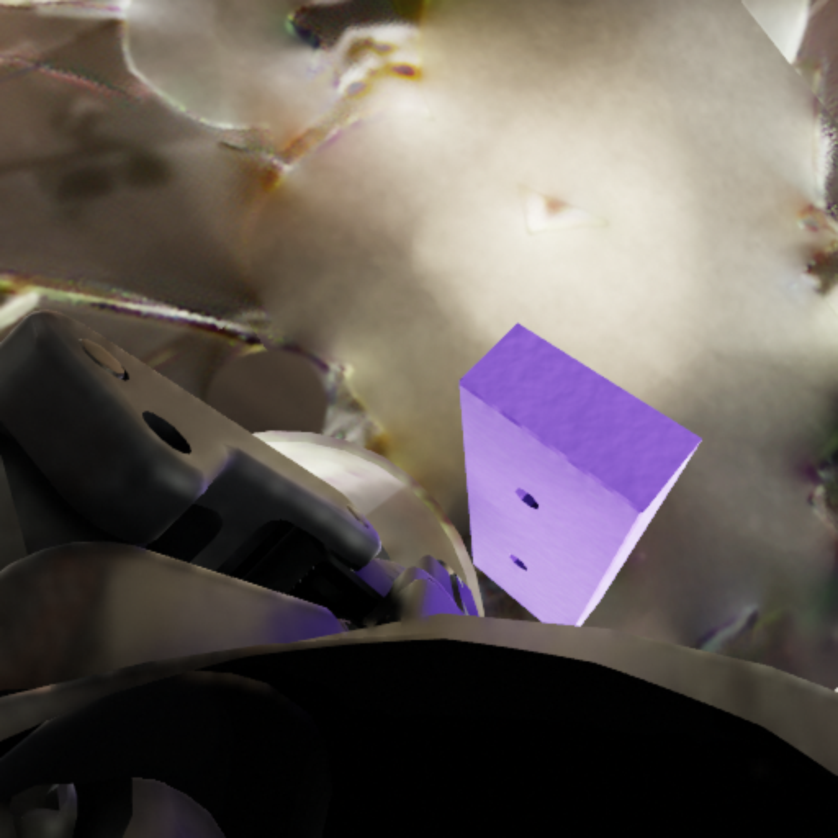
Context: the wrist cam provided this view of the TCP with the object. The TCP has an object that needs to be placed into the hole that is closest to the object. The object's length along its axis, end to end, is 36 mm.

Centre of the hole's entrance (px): [526, 498]
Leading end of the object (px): [445, 567]
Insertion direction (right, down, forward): [0.68, -0.67, 0.30]
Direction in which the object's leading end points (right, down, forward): [0.63, -0.64, 0.43]

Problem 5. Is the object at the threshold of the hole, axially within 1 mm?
No
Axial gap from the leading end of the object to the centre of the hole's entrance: 26.5 mm
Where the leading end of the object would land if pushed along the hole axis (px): [514, 490]
